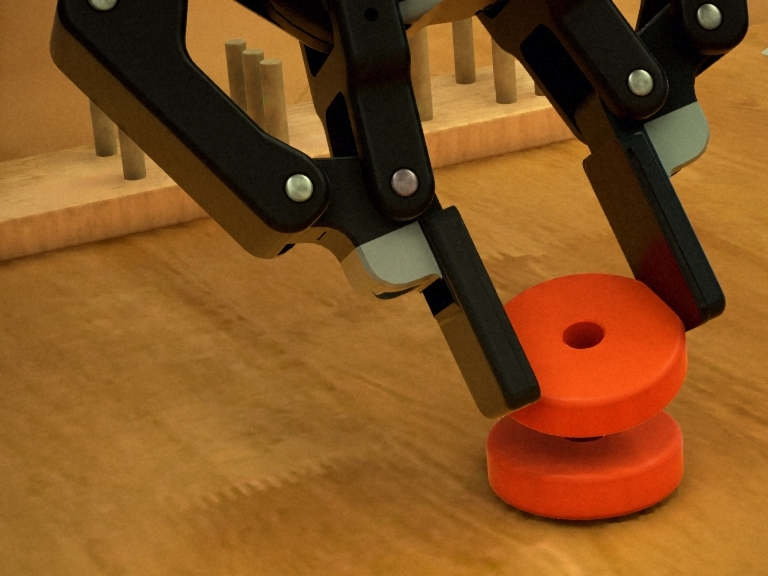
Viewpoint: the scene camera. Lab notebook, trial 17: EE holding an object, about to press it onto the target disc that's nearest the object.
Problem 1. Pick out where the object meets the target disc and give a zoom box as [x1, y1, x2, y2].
[348, 156, 768, 576]
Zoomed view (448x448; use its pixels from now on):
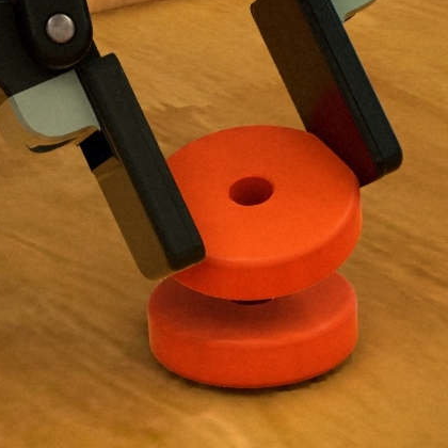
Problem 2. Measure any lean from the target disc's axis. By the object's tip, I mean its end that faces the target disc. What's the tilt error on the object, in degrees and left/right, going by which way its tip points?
3.2° right
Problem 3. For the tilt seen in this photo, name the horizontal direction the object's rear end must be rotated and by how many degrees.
Right, 3.2°
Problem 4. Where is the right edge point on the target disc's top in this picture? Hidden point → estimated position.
(356, 290)
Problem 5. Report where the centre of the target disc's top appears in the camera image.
(251, 294)
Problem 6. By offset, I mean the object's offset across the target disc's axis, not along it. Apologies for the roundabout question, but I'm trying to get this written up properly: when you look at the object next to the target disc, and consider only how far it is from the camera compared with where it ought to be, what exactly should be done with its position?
Move it farther from the camera
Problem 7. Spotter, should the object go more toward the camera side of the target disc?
No
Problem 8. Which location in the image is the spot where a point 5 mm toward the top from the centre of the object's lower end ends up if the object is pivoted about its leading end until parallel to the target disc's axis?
(254, 204)
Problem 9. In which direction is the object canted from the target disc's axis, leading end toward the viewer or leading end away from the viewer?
away
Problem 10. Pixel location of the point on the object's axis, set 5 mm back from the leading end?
(253, 209)
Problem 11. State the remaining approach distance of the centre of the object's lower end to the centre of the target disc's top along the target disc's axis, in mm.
13 mm
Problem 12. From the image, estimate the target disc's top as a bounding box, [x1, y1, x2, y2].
[147, 252, 355, 341]
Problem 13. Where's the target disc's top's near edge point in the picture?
(253, 341)
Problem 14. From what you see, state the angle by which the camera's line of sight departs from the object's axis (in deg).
48.3°
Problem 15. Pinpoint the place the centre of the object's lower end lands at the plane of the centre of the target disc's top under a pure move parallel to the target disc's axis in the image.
(258, 297)
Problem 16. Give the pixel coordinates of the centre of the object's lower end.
(255, 230)
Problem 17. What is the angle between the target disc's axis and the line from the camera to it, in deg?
64.6°
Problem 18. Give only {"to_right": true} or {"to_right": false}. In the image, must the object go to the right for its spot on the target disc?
{"to_right": false}
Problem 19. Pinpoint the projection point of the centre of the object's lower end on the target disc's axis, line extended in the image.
(248, 227)
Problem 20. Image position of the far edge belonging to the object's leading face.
(250, 162)
